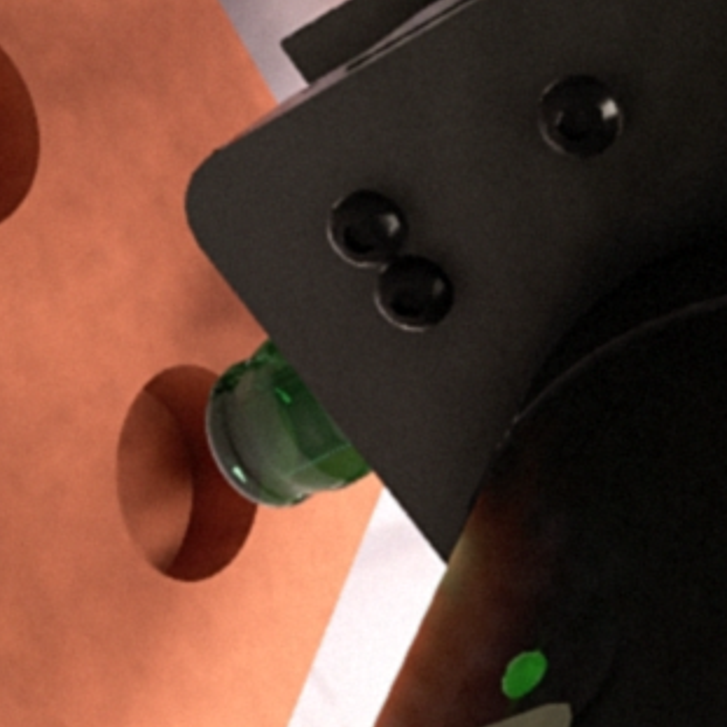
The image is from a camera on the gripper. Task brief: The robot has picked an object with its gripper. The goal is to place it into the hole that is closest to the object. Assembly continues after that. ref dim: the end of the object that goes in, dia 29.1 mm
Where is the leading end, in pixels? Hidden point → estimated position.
[257, 438]
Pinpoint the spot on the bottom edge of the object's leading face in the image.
[283, 510]
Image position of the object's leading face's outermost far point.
[302, 427]
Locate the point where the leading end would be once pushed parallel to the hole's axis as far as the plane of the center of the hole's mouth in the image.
[230, 445]
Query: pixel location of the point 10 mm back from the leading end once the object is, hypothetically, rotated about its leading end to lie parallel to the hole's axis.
[308, 426]
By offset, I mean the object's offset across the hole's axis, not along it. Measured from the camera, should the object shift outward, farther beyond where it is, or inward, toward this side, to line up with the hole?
Inward
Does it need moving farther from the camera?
No.
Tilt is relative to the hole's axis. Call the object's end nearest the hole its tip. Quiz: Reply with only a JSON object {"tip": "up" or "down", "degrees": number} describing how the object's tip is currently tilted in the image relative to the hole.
{"tip": "down", "degrees": 13}
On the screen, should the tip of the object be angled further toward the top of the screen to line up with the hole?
Yes
